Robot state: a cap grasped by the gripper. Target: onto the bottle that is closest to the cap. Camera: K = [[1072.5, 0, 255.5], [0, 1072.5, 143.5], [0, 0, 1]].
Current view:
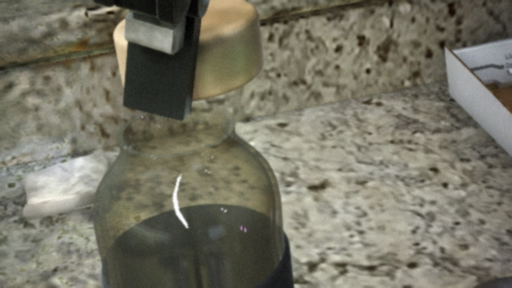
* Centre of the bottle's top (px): [176, 128]
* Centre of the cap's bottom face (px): [194, 75]
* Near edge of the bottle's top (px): [179, 155]
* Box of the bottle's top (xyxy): [116, 102, 235, 157]
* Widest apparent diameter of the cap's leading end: 142 px
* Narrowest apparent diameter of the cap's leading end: 51 px
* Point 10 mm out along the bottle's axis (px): [172, 102]
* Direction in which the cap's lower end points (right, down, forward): [0.13, 0.90, 0.42]
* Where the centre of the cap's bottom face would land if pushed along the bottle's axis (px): [199, 107]

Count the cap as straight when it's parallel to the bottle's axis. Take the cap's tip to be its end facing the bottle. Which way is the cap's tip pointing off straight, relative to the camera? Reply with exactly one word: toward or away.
toward

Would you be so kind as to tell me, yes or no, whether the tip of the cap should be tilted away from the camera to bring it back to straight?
Yes

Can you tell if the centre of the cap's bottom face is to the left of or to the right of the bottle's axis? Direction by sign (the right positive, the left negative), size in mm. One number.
8.9

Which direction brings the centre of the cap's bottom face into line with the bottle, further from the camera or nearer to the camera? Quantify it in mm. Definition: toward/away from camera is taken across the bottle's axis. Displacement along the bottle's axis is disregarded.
Nearer, 14.1 mm

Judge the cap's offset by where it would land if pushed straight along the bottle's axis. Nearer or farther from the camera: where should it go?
nearer

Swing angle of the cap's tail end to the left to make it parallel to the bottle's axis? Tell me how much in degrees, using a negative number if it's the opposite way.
-1
